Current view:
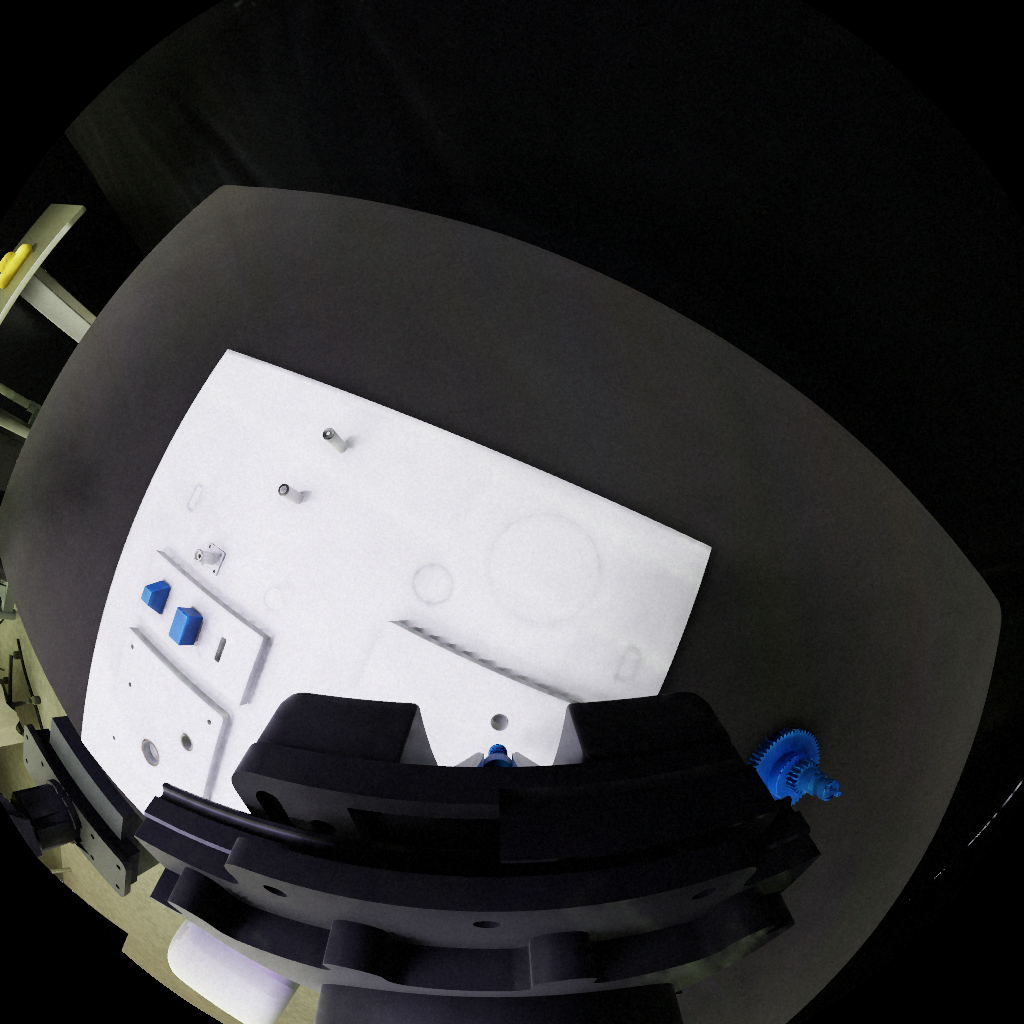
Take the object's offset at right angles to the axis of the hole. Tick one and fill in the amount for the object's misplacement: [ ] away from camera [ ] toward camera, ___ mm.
Away from camera, 5.1 mm
